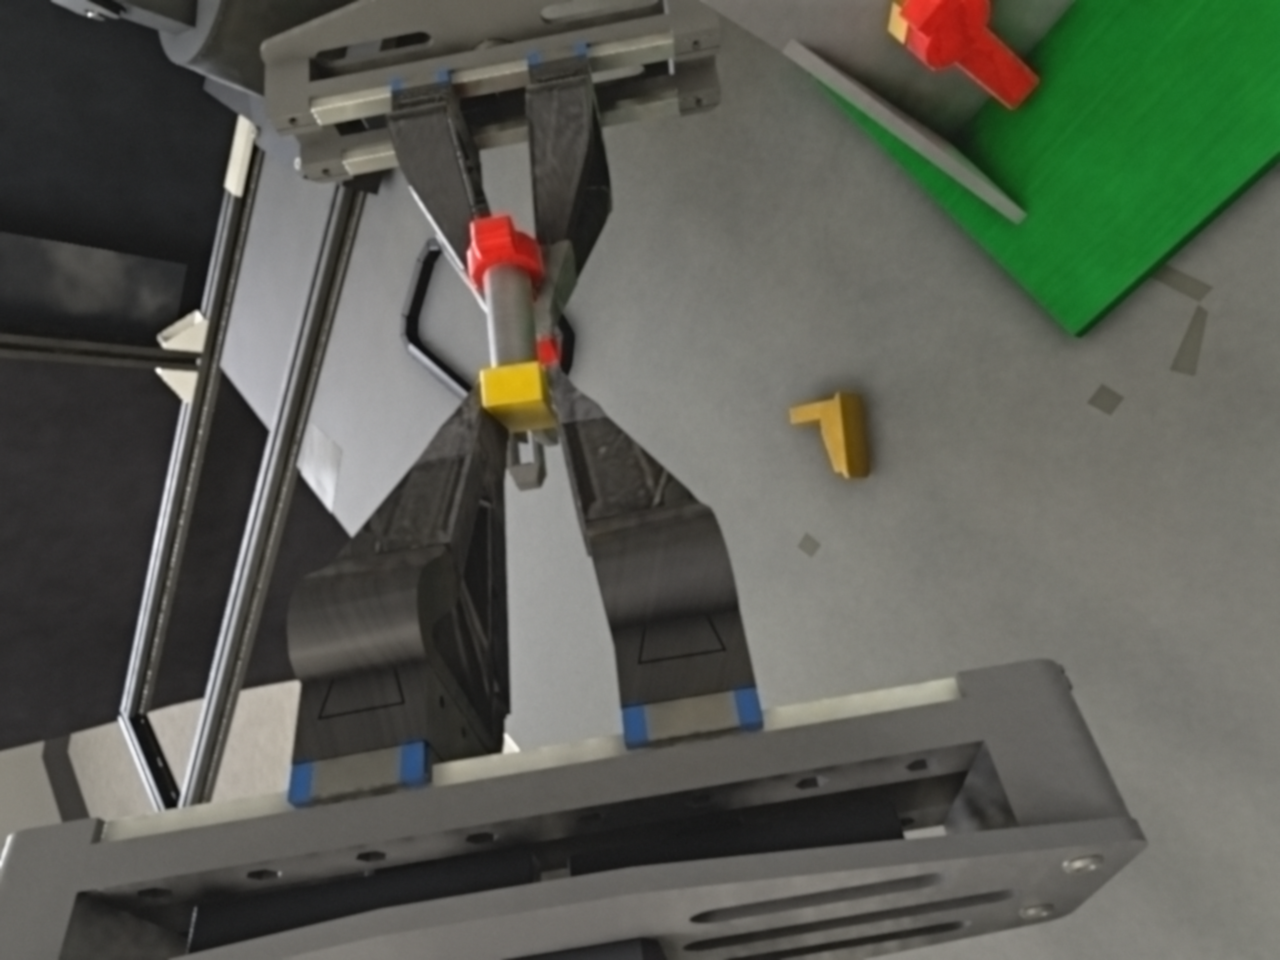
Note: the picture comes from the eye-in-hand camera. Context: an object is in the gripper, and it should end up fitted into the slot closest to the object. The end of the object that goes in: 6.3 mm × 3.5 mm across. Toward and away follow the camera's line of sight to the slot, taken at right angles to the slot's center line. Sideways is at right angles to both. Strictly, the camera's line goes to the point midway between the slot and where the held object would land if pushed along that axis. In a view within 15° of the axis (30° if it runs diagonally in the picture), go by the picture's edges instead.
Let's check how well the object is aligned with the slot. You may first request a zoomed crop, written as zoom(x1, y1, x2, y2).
zoom(480, 350, 640, 510)
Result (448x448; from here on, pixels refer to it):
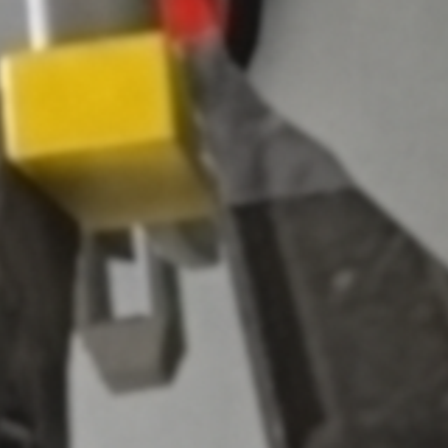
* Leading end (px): (202, 248)
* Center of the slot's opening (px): (114, 266)
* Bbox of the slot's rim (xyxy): [85, 213, 144, 320]
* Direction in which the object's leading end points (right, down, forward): [0.07, 0.18, 0.98]
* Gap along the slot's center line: 3.2 mm
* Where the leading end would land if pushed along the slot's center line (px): (210, 263)
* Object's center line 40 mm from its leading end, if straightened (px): (96, 31)

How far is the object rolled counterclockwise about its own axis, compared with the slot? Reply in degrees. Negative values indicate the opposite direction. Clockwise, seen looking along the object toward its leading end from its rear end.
-2

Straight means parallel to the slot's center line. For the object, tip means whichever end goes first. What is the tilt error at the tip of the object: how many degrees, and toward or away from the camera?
11° away from the camera

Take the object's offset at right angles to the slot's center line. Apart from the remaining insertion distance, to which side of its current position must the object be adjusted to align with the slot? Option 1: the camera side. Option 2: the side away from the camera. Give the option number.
2

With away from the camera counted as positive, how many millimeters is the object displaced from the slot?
-4.2 mm

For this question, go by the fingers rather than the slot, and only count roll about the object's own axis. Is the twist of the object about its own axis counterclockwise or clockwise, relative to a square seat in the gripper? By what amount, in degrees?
Clockwise, 3°
